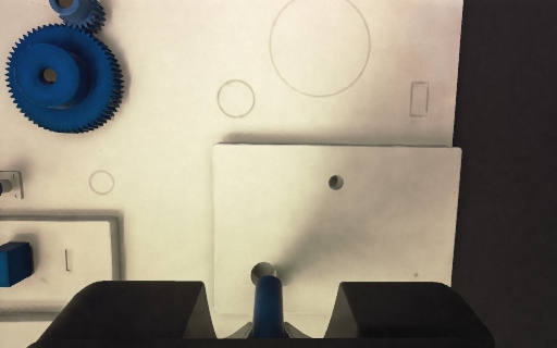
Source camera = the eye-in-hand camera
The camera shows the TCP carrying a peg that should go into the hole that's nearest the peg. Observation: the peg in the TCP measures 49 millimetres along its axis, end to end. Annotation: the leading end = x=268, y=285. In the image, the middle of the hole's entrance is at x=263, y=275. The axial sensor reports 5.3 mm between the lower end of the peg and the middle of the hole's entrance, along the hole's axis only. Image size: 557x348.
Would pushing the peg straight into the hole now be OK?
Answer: No. Tilt the peg's back end 14° to the near side, pivoting on its leading end. Shift the peg 4 mm left and 4 mm to the near side. Then slide it straight in.
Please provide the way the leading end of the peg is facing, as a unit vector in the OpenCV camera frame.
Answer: [-0.02, -0.33, 0.94]
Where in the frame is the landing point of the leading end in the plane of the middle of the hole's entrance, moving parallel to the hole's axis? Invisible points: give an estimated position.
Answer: x=268, y=281
